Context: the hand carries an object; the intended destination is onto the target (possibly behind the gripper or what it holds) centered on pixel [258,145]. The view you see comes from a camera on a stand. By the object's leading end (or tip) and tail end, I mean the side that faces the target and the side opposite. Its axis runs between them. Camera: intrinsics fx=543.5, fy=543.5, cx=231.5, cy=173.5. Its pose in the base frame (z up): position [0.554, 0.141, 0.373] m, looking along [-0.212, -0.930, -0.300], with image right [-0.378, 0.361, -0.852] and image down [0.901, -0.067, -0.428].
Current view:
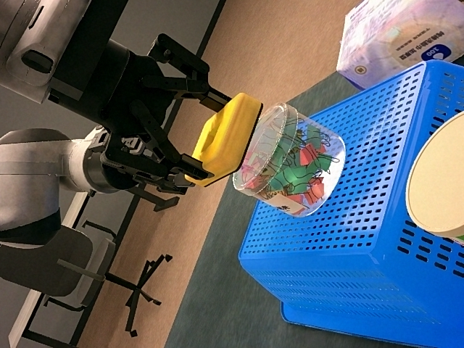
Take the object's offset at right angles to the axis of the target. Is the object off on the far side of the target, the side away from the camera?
Yes
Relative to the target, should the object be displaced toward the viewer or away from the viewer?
Toward the viewer
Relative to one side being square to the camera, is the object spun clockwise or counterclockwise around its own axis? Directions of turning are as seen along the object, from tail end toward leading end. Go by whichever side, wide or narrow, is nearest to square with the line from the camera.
counterclockwise
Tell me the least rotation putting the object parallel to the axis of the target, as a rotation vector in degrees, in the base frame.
[-3, -1, 0]
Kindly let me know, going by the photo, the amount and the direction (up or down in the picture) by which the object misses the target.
Down, 14.7 mm
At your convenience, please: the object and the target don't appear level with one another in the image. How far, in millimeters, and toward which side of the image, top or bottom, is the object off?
Toward the bottom, 14.7 mm
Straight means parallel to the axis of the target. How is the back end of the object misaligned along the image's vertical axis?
Tilted down
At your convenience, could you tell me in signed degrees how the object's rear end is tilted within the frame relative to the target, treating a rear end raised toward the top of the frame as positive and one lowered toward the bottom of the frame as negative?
-2°
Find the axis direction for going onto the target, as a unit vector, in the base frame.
[0.00, 0.00, -1.00]
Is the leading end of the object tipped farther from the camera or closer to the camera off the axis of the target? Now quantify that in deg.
closer, 3°
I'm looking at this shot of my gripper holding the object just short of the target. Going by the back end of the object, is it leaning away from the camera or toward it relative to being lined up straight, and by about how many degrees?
Away from the camera, 3°
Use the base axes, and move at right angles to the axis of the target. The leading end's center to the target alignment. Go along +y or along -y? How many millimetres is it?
Can't tell exactly from this view: probably between 9.0 mm +y and 19.0 mm +y. A closer look or another angle would help.
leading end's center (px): [232, 148]
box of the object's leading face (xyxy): [203, 101, 265, 188]
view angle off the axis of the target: 71°
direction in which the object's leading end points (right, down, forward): [0.88, 0.41, 0.25]
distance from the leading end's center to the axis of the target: 19.0 mm
